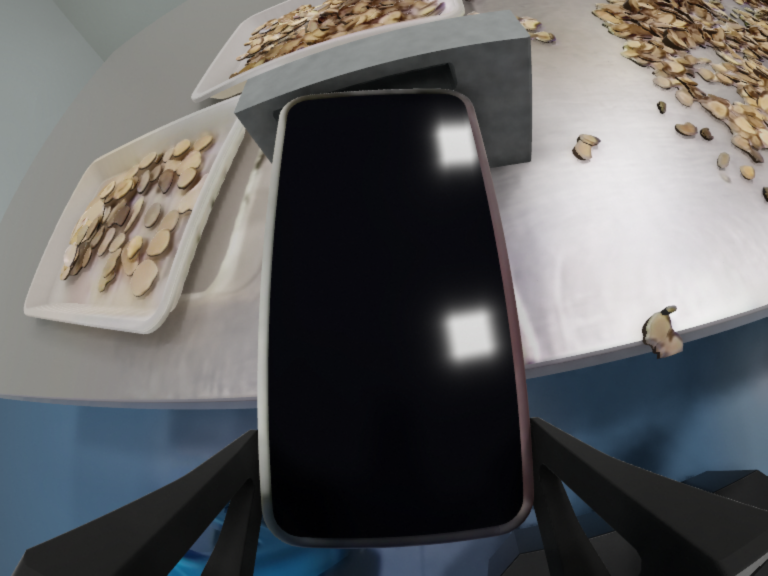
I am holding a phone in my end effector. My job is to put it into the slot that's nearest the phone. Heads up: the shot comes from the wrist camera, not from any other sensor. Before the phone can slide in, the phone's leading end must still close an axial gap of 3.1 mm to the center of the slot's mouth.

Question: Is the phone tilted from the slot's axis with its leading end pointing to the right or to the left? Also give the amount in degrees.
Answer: 1 degree left

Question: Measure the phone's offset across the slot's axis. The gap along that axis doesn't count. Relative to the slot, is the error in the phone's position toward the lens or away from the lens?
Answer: Toward the lens

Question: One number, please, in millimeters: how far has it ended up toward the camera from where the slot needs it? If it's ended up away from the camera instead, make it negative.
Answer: +1.8 mm

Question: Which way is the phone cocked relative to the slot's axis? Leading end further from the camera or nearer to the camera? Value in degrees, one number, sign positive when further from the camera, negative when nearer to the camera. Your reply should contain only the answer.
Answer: -8

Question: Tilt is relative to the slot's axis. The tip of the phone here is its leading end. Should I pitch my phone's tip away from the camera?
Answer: Yes.

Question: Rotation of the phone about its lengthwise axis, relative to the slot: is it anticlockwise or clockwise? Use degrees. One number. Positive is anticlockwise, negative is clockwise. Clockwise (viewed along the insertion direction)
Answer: -15

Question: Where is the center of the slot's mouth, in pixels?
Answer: [362, 96]

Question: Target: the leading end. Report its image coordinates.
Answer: [376, 97]

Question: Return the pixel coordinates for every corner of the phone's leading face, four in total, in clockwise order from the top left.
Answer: [294, 94], [456, 87], [453, 105], [299, 112]

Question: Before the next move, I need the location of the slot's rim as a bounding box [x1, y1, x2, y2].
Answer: [270, 61, 458, 133]

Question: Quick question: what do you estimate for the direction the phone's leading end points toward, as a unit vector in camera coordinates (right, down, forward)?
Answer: [-0.05, -0.95, 0.32]

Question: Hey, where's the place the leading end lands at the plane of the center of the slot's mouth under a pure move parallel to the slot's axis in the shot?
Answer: [375, 93]

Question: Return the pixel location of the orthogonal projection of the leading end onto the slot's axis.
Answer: [362, 100]
